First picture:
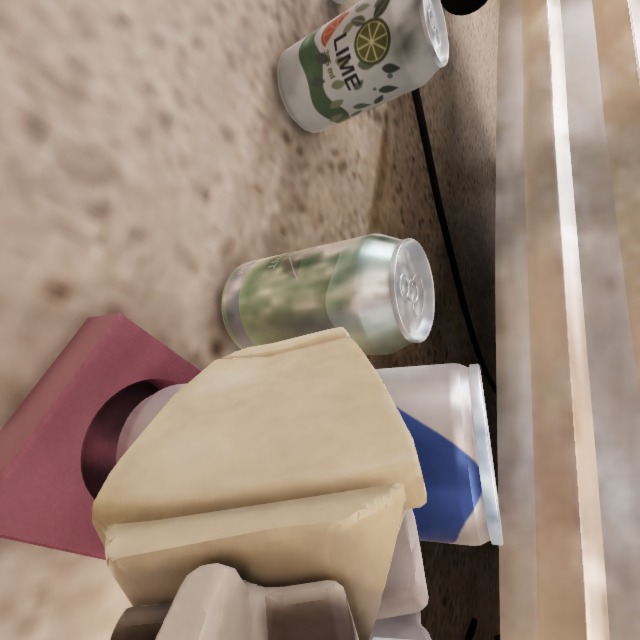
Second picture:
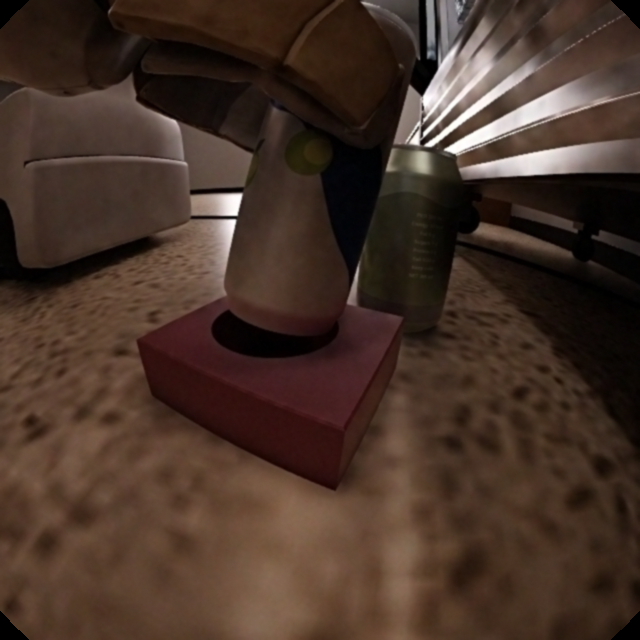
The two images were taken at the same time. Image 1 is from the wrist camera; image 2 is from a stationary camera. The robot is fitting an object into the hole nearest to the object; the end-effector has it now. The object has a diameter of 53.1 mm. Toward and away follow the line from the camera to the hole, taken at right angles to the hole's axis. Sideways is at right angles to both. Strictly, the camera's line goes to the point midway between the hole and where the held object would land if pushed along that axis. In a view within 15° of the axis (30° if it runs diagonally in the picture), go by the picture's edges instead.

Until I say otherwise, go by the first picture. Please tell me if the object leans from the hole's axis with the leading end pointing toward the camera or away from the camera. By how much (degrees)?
Toward, 10°

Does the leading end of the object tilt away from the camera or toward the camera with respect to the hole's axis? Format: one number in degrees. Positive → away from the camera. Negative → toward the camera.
-10

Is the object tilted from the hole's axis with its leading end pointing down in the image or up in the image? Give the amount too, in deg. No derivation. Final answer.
Down, 9°

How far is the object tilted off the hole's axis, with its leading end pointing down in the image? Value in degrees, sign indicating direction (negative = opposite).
9

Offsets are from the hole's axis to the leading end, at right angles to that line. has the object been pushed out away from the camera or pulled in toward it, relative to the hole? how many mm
pushed out away from the camera, 2.4 mm

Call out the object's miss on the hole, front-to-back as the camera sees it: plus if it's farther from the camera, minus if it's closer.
+2.4 mm

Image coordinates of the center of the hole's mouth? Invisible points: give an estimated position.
[151, 443]

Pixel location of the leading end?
[162, 445]

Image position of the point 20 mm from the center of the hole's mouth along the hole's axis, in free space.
[177, 449]

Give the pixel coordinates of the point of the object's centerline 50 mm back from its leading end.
[258, 446]

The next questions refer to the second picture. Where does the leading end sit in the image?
[279, 313]

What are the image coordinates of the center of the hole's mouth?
[275, 323]

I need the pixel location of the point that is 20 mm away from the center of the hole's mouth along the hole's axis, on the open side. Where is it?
[274, 280]

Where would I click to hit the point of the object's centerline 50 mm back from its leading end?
[308, 200]

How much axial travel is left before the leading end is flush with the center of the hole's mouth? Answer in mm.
5.4 mm

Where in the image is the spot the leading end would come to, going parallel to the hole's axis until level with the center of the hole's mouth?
[280, 324]

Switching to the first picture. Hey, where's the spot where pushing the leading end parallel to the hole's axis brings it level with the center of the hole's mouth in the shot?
[156, 444]
